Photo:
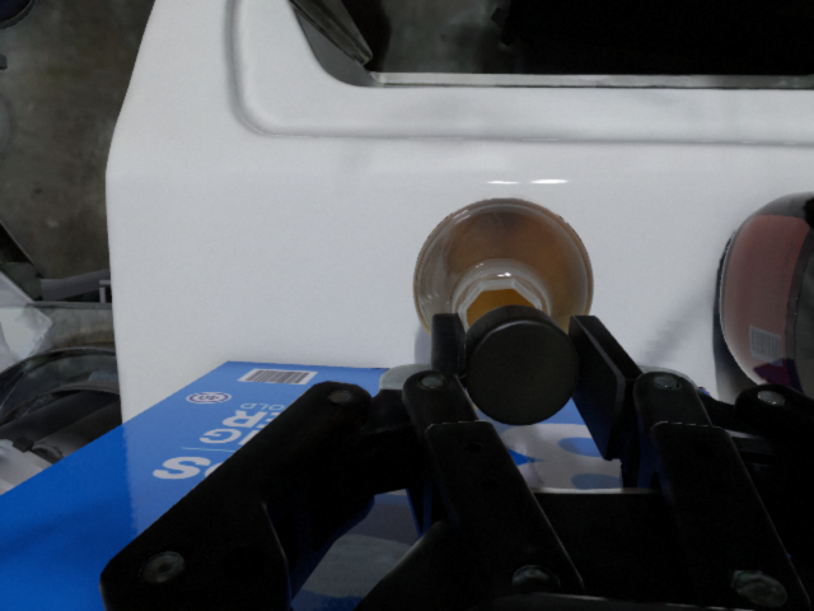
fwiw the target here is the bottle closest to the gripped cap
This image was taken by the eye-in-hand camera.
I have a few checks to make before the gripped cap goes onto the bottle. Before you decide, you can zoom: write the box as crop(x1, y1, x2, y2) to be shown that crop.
crop(380, 220, 620, 460)
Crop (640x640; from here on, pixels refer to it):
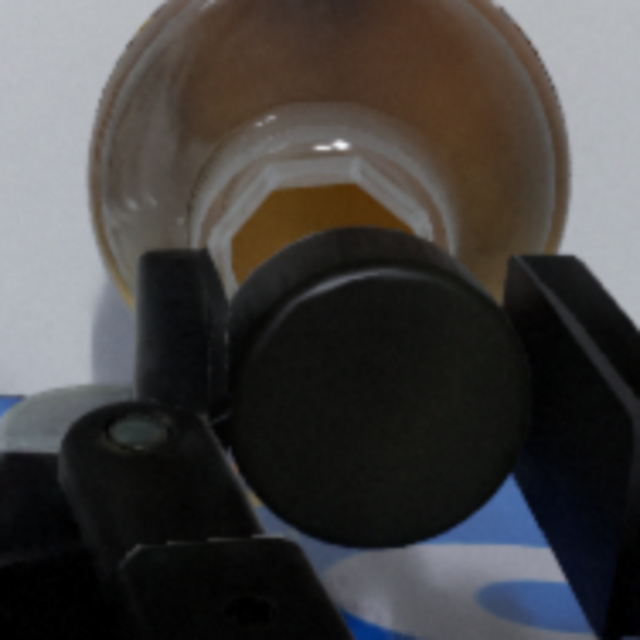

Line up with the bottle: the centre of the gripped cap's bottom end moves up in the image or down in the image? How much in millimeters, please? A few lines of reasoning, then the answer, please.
Leading end at [356, 368], bottle at [323, 282]
Gap along the axis ≈ 3.7 mm
Pushed straight on, it lands at [355, 359]
Its miss has a component of 75.5 px down in the image
Scale that way ≈ 9.42 px/mm
Offset = 75.5 / 9.42 = 8.0 mm
So: Up, 8.0 mm

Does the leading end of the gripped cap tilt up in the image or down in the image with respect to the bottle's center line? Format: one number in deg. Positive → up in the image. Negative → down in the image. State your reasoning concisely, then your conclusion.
Leading end at [356, 368]
10 mm back along its center line: [374, 400]
If it were straight, that would be at [357, 396]
The difference has a component of 3.4 px down in the image
At about 10.1 px/mm, that's 3.4 / 10.1 = 0.3 mm
Its rear end leans asin(0.3 / 10) = 2° that way, so its leading end points up in the image
So: 2

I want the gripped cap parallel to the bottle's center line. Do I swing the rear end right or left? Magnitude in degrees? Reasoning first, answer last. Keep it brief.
Leading end at [356, 368]
10 mm back along its center line: [374, 400]
If it were straight, that would be at [357, 396]
The difference has a component of 17.6 px right
At about 10.64 px/mm, that's 17.6 / 10.64 = 1.7 mm
Its rear end leans asin(1.7 / 10) = 10° that way, so its leading end points left
So: Left, 10°
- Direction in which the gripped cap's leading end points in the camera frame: [-0.01, -0.21, 0.98]
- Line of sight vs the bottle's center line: 12°
